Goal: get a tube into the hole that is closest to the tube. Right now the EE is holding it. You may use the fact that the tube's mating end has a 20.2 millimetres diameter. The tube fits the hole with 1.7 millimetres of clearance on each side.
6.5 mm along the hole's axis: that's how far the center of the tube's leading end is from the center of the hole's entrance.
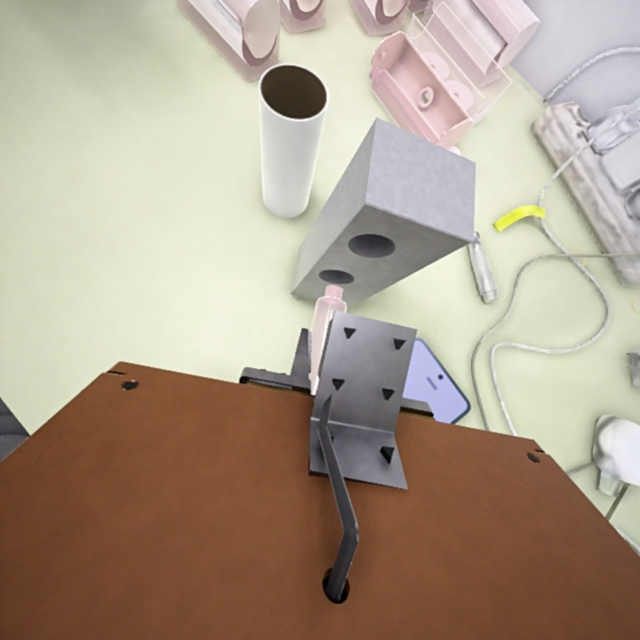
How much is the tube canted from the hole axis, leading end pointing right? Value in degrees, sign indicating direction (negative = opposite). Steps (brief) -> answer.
Leading end at (334, 288)
50 mm back along its center line: (320, 363)
If it were straight, that would be at (323, 364)
The difference has a component of 2.7 px left
At about 1.62 px/mm, that's 2.7 / 1.62 = 1.7 mm
Its tail end leans asin(1.7 / 50) = 2° that way, so its leading end points right
Final answer: +2

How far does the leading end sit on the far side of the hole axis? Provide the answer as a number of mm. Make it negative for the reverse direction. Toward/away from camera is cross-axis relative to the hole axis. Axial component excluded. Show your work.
Leading end at (334, 288), hole at (336, 277)
Gap along the axis ≈ 6.5 mm
Pushed straight in, it lands at (336, 278)
Its miss has a component of 1.6 px farther from the camera
Scale that way ≈ 0.58 px/mm
Offset = 1.6 / 0.58 = 2.8 mm
Final answer: +2.8
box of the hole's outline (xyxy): [318, 269, 354, 284]
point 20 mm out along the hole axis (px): (332, 306)
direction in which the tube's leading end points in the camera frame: [0.19, -0.96, 0.21]
